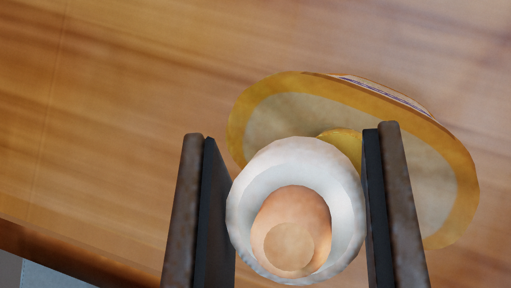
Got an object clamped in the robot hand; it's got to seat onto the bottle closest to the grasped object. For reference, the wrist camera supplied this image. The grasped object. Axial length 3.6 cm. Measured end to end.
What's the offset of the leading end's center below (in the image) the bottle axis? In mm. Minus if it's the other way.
3
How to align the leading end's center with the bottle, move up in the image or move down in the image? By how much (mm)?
Up, 3 mm
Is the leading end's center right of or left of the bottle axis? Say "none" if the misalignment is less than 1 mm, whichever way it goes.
Left
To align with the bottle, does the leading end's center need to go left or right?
Right
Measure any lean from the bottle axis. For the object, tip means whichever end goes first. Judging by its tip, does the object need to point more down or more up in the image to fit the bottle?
down
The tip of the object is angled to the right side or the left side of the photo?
It is angled to the left side.
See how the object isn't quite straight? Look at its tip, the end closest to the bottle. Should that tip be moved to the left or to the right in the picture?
Right
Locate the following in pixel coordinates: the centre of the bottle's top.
[336, 182]
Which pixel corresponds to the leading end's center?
[299, 198]
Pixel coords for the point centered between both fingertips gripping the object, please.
[294, 163]
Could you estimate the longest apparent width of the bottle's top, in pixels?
99 px
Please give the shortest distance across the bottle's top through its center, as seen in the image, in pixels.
95 px
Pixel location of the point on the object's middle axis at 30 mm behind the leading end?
[291, 236]
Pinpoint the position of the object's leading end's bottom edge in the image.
[299, 258]
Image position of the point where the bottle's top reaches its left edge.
[288, 179]
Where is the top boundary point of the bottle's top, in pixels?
[337, 133]
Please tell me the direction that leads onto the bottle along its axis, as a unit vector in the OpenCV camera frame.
[0.24, -0.11, 0.96]
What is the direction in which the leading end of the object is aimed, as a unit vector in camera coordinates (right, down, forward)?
[0.14, -0.15, 0.98]
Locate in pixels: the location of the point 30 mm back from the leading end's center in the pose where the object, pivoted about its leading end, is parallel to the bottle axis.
[274, 230]
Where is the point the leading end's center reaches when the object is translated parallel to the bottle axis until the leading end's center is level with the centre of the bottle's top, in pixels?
[305, 191]
